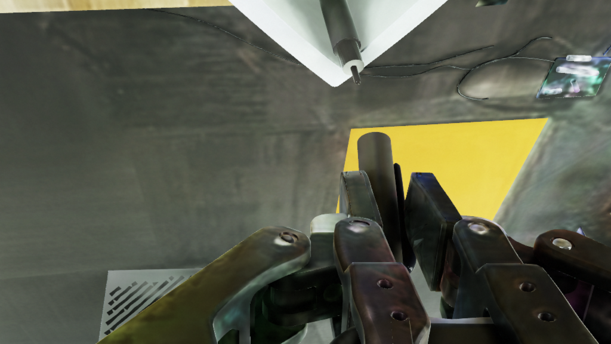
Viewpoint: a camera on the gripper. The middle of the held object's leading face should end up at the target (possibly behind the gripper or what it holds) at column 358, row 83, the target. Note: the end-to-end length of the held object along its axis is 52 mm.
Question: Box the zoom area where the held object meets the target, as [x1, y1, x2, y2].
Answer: [290, 50, 450, 210]
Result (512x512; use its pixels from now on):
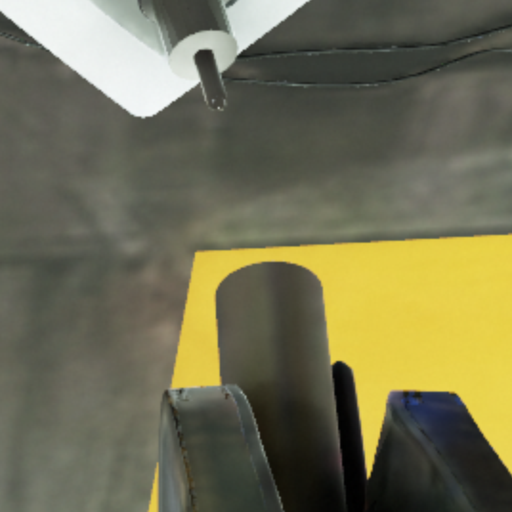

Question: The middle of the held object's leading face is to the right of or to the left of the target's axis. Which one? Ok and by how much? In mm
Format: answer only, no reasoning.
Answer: 1.3 mm left

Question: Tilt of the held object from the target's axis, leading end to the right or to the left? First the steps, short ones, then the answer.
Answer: Leading end at (268, 291)
20 mm back along its center line: (282, 440)
If it were straight, that would be at (310, 421)
The difference has a component of 33.2 px to the left
At about 9.33 px/mm, that's 33.2 / 9.33 = 3.6 mm
Its back end leans asin(3.6 / 20) = 10° that way, so its leading end points to the right
Answer: right

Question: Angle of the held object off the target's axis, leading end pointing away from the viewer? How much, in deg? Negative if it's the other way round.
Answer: -7

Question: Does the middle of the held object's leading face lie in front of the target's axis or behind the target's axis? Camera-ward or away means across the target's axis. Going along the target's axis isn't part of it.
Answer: behind

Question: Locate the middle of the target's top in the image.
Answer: (219, 106)

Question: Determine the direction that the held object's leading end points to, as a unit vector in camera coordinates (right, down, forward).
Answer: [0.00, -0.84, 0.54]

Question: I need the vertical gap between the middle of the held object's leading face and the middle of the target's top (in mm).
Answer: 29.4

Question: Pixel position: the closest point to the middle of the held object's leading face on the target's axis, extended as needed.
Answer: (272, 266)
